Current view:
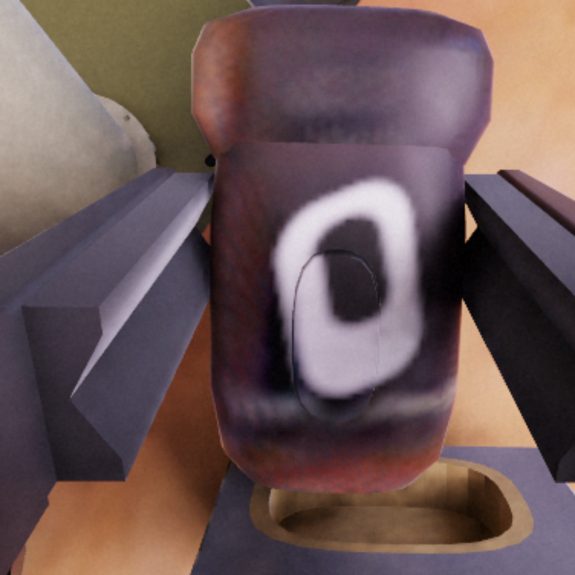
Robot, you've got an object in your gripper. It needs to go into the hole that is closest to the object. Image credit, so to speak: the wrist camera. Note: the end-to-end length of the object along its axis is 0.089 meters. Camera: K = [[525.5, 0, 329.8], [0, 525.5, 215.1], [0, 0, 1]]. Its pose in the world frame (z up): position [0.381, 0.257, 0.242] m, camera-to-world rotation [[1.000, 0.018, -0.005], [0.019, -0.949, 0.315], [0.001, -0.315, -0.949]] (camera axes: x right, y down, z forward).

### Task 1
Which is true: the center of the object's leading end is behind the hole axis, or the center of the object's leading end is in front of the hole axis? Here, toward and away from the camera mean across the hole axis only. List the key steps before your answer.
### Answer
Leading end at (330, 472), hole at (387, 496)
Gap along the axis ≈ 0.4 mm
Pushed straight in, it lands at (330, 474)
Its miss has a component of 18.4 px away from the viewer
Scale that way ≈ 3.01 px/mm
Offset = 18.4 / 3.01 = 6.1 mm
Answer: Behind

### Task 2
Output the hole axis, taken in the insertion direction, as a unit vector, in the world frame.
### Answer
[0.00, -0.92, -0.39]

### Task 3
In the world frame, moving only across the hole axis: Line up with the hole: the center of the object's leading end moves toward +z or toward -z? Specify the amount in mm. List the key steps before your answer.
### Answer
Move to the right ≈ 11.3 mm, along [1.00, -0.02, 0.06]
Move away from the viewer ≈ -6.1 mm, along [0.06, 0.39, -0.92]
z: 11.3 × 0.06 + -6.1 × -0.92 = 6.3 mm
Answer: +z, 6.3 mm

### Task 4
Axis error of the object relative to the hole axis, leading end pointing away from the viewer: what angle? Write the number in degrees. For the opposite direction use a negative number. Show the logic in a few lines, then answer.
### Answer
If it were straight, the object would be seen about 59° from end-on
It's seen about 58° from end-on
Its back end leans 59 - 58 = 1° toward the viewer, so its leading end points away from the viewer
Answer: 1

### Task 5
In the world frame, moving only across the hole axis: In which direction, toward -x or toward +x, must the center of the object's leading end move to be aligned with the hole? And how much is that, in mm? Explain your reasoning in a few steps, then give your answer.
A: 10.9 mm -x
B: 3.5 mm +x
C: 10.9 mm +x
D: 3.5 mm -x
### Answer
Move to the right ≈ 11.3 mm, along [1.00, -0.02, 0.06]
Move away from the viewer ≈ -6.1 mm, along [0.06, 0.39, -0.92]
x: 11.3 × 1.0 + -6.1 × 0.06 = 10.9 mm
Answer: C

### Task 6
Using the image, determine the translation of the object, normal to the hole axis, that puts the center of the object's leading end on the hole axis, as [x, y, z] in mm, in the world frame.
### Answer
[10.9, -2.7, 6.3]

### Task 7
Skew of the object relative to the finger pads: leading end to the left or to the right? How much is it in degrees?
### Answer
Left, 1 degree

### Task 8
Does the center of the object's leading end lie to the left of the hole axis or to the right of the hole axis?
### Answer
Left

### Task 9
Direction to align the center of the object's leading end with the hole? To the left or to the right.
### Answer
Right

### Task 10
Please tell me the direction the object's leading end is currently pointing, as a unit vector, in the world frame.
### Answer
[-0.01, -0.91, -0.41]

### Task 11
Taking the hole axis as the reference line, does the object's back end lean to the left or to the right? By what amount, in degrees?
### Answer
Right, 1 degree

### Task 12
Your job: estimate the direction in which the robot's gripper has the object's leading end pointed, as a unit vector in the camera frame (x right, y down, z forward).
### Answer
[-0.03, 0.99, 0.10]

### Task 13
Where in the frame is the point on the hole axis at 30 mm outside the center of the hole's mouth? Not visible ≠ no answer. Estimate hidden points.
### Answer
(392, 342)

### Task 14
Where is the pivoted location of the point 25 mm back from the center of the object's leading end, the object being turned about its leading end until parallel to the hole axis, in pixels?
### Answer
(333, 352)

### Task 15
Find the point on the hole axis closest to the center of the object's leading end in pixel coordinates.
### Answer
(388, 494)
